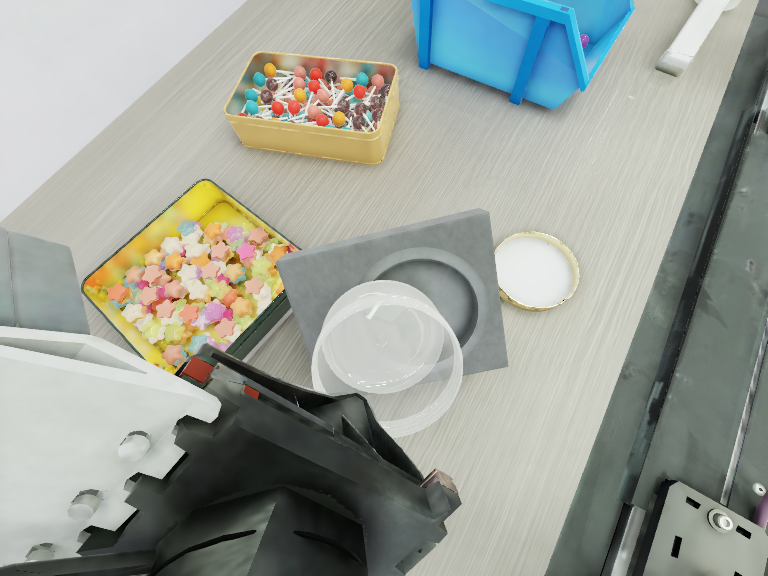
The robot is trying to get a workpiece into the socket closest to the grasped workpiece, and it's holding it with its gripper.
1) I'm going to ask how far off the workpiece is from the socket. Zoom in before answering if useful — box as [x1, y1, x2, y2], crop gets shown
[170, 150, 520, 500]
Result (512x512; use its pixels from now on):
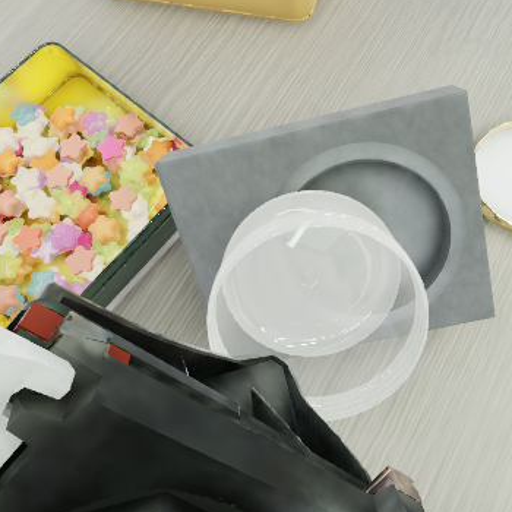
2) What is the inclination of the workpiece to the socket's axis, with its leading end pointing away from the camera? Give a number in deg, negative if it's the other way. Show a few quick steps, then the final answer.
Leading end at (310, 271)
50 mm back along its center line: (319, 326)
If it were straight, that would be at (311, 334)
The difference has a component of 7.0 px toward the camera
At about 2.3 px/mm, that's 7.0 / 2.3 = 3.0 mm
Its rear end leans asin(3.0 / 50) = 3° that way, so its leading end points away from the camera
So: 3
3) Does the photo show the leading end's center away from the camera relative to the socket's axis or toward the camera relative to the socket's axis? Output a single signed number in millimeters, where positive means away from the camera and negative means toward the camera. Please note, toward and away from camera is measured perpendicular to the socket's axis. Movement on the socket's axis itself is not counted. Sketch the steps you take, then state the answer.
Leading end at (310, 271), socket at (365, 242)
Gap along the axis ≈ 9.7 mm
Pushed straight in, it lands at (310, 261)
Its miss has a component of 13.1 px away from the camera
Scale that way ≈ 1.86 px/mm
Offset = 13.1 / 1.86 = 7.0 mm
So: 7.0
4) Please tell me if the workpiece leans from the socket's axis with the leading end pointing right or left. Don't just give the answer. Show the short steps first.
Leading end at (310, 271)
50 mm back along its center line: (319, 326)
If it were straight, that would be at (311, 334)
The difference has a component of 9.3 px right
At about 2.69 px/mm, that's 9.3 / 2.69 = 3.5 mm
Its rear end leans asin(3.5 / 50) = 4° that way, so its leading end points left
So: left
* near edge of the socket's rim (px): (356, 159)
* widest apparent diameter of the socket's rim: 172 px
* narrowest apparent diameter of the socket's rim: 155 px
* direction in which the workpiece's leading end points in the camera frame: [-0.07, -0.27, 0.96]
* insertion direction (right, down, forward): [-0.01, -0.34, 0.94]
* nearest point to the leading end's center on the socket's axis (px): (367, 250)
